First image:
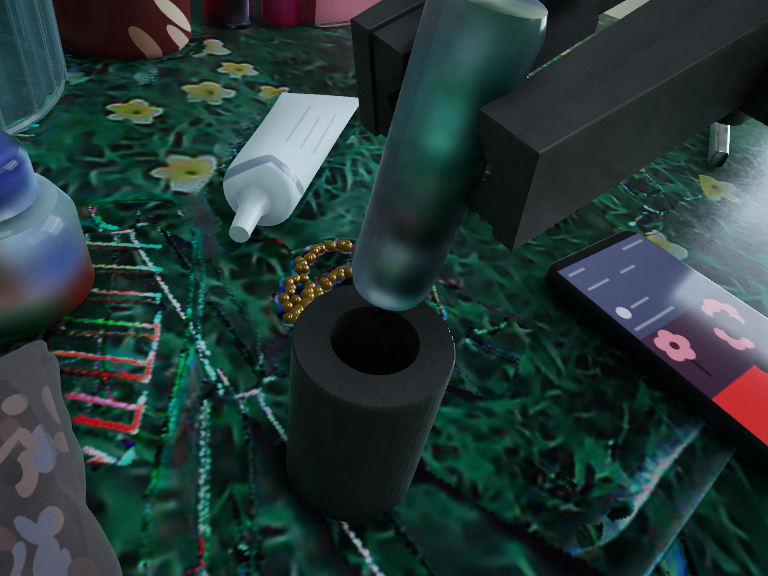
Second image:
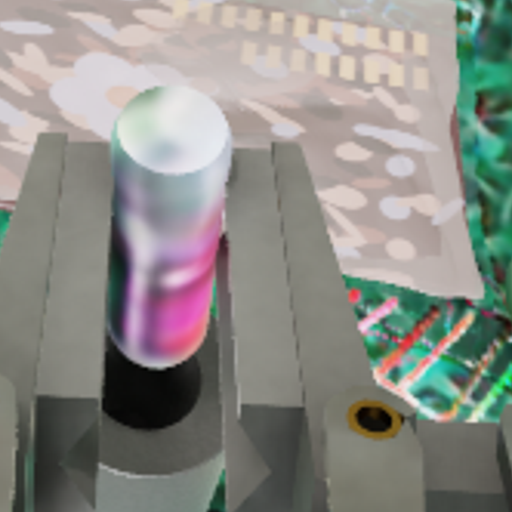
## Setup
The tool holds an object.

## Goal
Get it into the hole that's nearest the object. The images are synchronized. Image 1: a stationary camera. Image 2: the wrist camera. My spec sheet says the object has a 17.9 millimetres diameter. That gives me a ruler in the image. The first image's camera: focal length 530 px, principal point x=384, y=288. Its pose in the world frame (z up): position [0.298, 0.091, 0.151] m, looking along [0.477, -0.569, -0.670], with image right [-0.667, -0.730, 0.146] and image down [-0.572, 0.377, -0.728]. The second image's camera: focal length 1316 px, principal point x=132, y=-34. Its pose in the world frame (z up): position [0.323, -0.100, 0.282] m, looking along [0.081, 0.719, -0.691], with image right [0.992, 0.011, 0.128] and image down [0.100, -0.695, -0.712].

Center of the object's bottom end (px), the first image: x=389, y=282
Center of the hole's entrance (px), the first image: x=375, y=338
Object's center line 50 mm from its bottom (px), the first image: x=471, y=56
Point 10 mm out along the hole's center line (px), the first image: x=381, y=309
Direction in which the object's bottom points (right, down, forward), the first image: [-0.24, 0.68, 0.69]
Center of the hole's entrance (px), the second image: x=144, y=375
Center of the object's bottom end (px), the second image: x=156, y=326
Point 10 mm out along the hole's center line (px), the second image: x=152, y=348
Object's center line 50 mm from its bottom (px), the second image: x=169, y=164
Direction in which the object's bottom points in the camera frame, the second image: [-0.03, 0.69, 0.72]
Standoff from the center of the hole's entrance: 18.3 mm
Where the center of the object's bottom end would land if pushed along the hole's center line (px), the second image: x=142, y=377
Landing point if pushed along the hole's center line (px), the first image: x=377, y=338
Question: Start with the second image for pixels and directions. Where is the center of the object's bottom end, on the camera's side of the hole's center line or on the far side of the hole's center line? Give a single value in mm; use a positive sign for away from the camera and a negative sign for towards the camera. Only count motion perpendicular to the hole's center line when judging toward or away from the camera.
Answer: -0.5
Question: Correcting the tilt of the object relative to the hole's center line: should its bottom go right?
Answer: No
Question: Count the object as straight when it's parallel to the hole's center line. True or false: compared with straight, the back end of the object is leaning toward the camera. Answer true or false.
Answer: true
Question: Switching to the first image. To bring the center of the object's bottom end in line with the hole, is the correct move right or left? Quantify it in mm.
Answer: Left, 0.5 mm
